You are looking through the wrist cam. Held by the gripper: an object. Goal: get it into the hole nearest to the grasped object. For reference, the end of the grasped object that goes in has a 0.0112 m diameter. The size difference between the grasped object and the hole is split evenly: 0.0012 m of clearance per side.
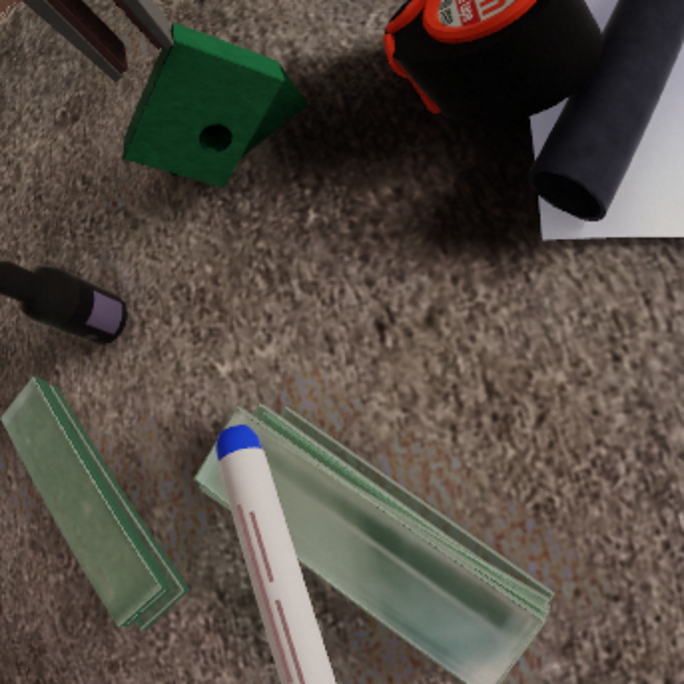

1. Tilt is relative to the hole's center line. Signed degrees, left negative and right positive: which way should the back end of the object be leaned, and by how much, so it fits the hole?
-8°
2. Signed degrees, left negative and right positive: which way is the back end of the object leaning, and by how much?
+8°
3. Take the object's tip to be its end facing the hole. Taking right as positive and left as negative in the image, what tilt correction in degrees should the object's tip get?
8°
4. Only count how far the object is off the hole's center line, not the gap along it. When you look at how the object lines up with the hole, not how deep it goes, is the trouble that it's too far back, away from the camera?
No
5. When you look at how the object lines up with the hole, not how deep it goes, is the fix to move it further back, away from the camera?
Yes
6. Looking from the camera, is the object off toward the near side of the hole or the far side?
Near side
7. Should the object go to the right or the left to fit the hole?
It should go to the right.
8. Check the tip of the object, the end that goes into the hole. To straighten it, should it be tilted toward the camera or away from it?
Away from it
